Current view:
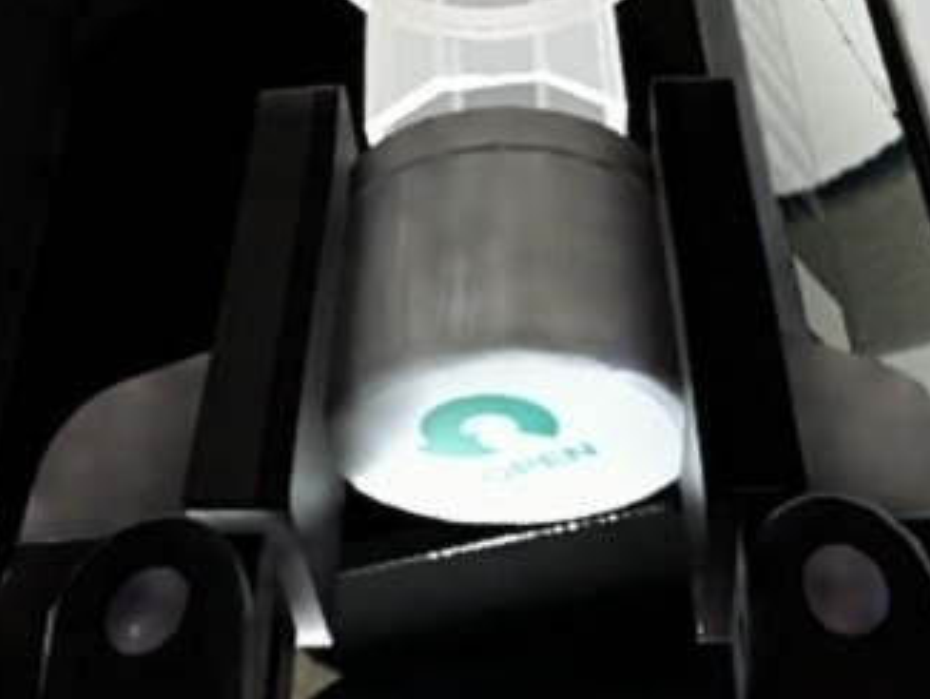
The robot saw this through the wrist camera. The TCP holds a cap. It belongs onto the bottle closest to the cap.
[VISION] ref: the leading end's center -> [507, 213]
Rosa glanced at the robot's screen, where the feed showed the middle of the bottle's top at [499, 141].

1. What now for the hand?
Tilt the cap's back end 3° right and 10° away from the camera, pivoting on its leading end. Shift the cap 3.8 mm towards the camera. Then push it straight on.
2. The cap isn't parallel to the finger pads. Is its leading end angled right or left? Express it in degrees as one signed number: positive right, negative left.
0
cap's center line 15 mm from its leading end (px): [506, 372]
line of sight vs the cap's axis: 56°
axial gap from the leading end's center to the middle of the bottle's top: 5.2 mm
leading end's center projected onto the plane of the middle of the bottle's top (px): [503, 160]
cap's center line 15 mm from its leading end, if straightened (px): [518, 384]
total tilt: 10°
